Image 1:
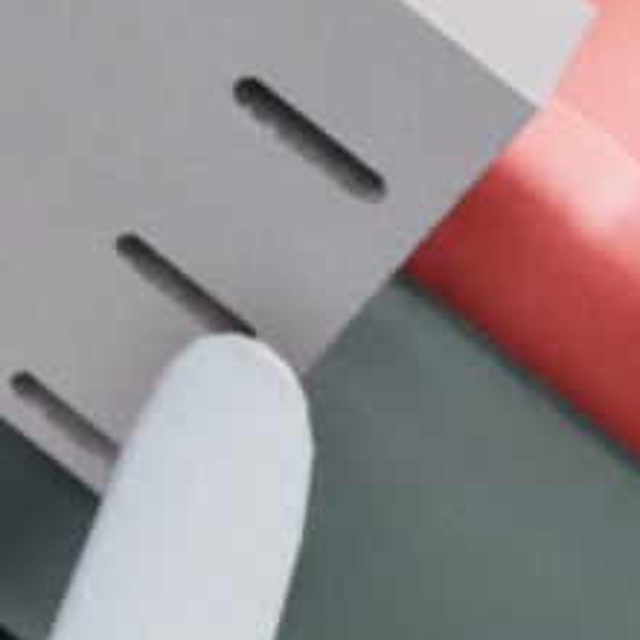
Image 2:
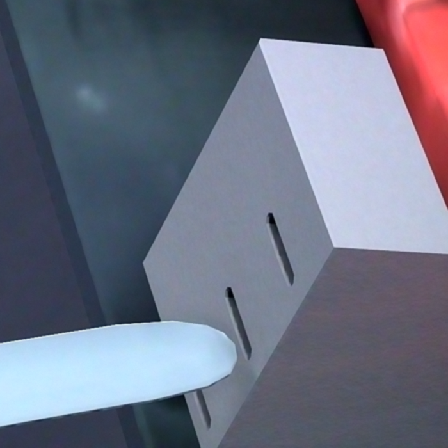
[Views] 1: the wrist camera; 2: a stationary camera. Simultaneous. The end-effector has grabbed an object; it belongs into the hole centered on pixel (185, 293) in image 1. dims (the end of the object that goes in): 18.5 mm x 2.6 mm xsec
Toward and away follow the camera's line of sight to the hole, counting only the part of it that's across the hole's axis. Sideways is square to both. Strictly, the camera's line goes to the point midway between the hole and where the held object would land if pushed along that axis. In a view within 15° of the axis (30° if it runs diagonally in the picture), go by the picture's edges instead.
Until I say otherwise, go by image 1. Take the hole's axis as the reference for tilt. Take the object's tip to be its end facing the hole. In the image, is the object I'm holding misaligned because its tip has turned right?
No
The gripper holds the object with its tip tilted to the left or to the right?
The tip is tilted to the left.
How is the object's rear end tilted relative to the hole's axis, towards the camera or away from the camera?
Away
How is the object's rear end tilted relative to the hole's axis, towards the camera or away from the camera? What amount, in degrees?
Away, 5°
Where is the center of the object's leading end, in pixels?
(258, 350)
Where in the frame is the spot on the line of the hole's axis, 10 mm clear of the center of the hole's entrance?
(155, 332)
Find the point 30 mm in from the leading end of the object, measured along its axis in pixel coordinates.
(200, 530)
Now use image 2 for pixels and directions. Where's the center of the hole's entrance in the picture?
(237, 323)
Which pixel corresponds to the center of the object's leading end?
(232, 347)
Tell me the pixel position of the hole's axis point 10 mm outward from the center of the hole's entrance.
(196, 321)
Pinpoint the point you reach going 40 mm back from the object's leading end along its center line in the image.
(67, 375)
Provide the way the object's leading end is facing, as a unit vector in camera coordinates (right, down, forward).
[0.89, -0.12, 0.45]
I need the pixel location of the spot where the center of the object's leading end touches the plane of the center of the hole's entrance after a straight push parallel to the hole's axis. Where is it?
(255, 348)
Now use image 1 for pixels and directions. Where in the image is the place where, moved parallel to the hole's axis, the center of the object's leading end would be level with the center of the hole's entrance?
(273, 328)
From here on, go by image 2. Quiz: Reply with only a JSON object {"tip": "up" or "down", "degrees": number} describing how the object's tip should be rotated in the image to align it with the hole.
{"tip": "down", "degrees": 11}
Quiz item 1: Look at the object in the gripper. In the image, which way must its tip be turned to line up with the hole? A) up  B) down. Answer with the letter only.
B
